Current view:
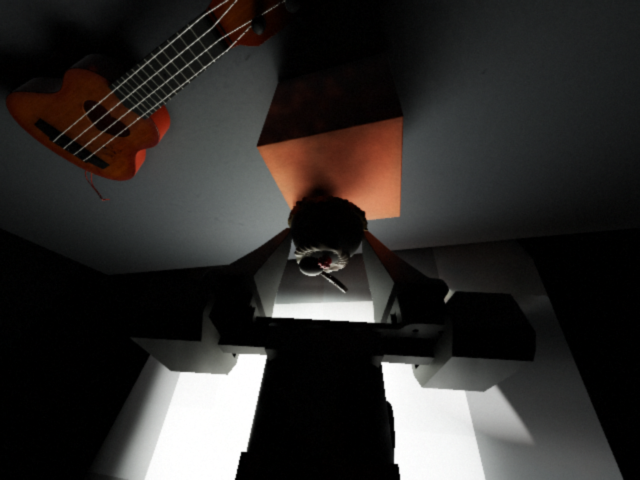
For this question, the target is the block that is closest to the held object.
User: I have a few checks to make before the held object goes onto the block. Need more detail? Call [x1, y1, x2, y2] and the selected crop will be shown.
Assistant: [110, 0, 430, 320]
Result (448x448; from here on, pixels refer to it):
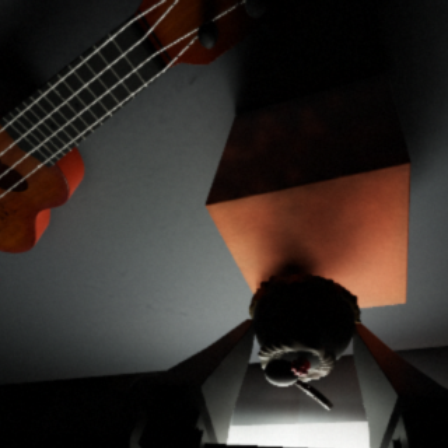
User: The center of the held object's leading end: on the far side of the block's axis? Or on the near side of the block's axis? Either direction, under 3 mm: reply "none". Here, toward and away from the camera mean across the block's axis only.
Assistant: Far side
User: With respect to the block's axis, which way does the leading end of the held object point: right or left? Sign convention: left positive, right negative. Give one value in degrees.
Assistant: -1
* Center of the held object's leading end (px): (305, 311)
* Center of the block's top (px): (319, 261)
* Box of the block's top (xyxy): [202, 160, 412, 319]
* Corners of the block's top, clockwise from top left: (202, 204), (412, 160), (407, 303), (266, 319)
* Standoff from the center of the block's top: 26.9 mm
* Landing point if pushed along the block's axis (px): (306, 278)
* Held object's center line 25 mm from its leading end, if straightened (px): (303, 347)
